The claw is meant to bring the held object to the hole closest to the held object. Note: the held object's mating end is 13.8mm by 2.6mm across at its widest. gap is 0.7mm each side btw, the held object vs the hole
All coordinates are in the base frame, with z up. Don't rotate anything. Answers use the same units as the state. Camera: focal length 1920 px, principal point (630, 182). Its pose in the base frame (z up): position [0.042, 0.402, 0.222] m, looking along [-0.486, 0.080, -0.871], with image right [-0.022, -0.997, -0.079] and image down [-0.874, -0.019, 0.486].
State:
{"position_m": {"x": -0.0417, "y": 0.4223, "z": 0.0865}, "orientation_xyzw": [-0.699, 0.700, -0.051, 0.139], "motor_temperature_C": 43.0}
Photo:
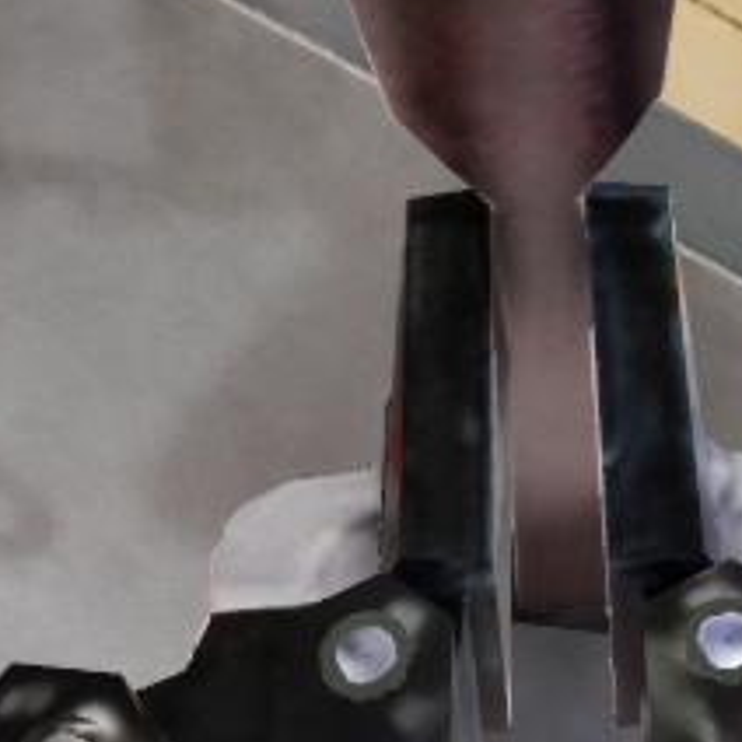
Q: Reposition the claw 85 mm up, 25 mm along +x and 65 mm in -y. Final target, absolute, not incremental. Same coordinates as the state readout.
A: {"x": -0.0167, "y": 0.3573, "z": 0.1715}
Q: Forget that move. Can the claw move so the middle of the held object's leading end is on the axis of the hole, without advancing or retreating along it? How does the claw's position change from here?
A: {"x": 0.0001, "y": 0.0019, "z": 0.0001}
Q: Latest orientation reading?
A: [-0.699, 0.700, -0.051, 0.139]
